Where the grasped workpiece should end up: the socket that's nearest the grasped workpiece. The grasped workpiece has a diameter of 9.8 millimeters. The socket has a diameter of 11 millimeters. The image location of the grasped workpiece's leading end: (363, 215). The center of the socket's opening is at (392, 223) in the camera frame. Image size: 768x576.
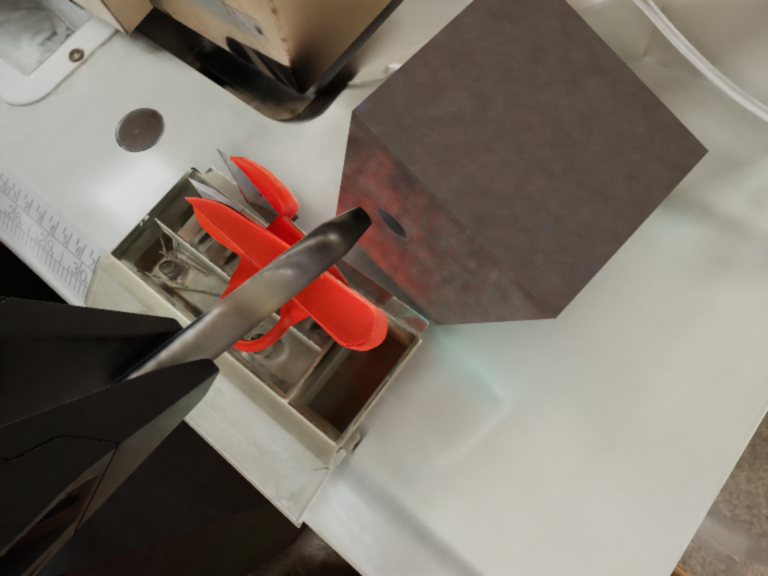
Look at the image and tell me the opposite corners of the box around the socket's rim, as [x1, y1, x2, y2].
[378, 209, 407, 238]
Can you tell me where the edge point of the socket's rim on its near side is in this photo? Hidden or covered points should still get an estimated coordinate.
(396, 220)
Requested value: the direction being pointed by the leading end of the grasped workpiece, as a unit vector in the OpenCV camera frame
[0.73, -0.62, 0.29]
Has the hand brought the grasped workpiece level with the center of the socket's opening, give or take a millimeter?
No
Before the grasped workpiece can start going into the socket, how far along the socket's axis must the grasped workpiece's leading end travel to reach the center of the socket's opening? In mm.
6 mm
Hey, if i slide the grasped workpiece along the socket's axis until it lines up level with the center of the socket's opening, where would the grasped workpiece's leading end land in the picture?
(379, 200)
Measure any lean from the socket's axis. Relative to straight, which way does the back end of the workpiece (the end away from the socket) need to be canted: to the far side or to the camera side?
Far side
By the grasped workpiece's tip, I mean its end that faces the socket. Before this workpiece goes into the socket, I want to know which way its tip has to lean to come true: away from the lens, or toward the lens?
Toward the lens
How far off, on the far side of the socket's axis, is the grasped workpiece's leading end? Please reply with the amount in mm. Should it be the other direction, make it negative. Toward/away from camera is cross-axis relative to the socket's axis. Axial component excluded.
-7
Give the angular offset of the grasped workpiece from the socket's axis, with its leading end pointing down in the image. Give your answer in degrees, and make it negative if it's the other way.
5
